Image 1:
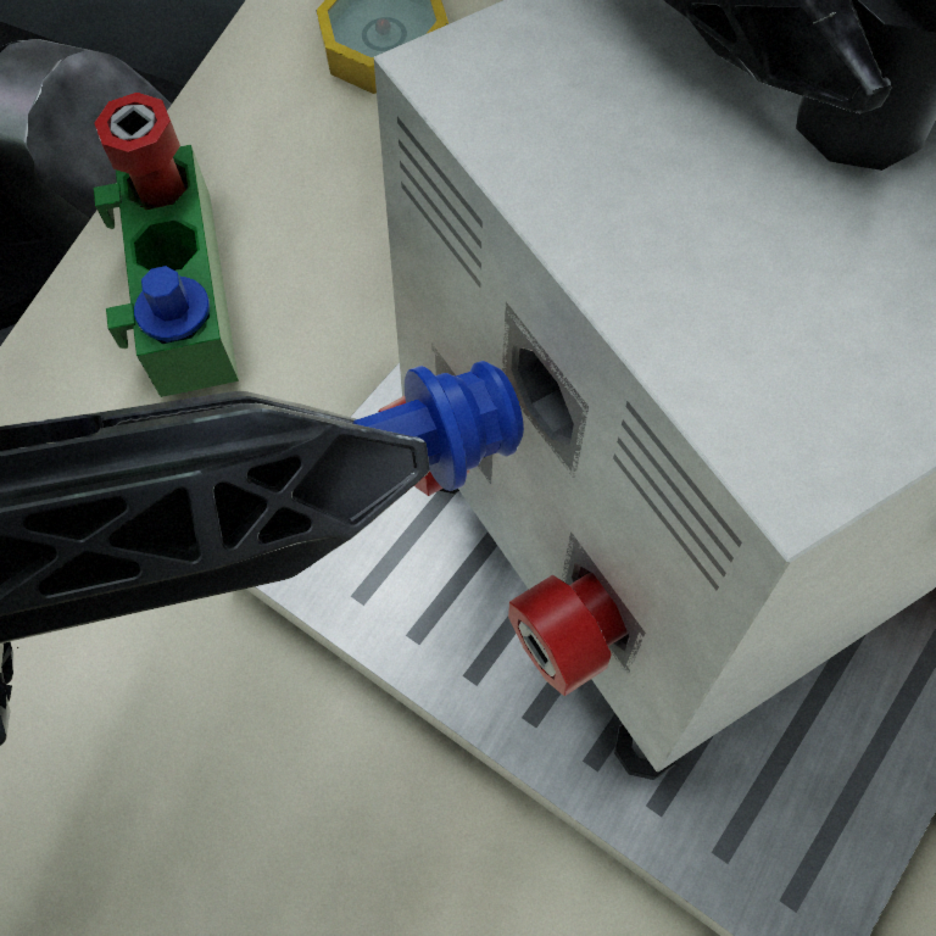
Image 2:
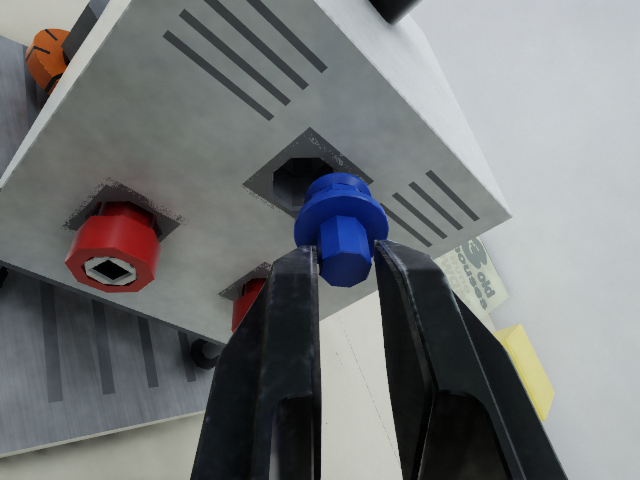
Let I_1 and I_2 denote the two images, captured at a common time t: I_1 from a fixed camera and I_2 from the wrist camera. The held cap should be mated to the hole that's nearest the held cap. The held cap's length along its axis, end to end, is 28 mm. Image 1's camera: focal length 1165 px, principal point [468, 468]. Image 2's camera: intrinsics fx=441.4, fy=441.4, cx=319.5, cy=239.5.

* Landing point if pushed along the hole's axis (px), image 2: [333, 171]
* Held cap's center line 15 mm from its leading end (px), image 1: [430, 430]
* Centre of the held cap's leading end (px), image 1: [506, 404]
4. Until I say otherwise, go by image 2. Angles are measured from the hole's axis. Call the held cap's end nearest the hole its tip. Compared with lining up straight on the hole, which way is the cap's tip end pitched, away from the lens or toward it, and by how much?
Away from the lens, 9°
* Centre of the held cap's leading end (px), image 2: [337, 197]
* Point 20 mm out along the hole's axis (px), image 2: [308, 236]
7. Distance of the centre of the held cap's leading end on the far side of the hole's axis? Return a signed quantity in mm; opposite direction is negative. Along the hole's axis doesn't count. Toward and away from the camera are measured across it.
-3.6
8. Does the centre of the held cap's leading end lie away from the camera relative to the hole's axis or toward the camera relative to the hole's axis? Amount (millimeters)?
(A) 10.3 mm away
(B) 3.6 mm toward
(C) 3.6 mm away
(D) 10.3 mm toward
B
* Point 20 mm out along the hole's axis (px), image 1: [454, 442]
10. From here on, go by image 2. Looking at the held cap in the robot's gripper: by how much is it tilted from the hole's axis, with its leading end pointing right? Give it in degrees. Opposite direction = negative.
1
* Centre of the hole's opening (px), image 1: [542, 394]
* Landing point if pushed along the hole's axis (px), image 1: [552, 379]
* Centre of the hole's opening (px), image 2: [304, 184]
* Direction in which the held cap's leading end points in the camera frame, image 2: [-0.04, -0.65, 0.76]
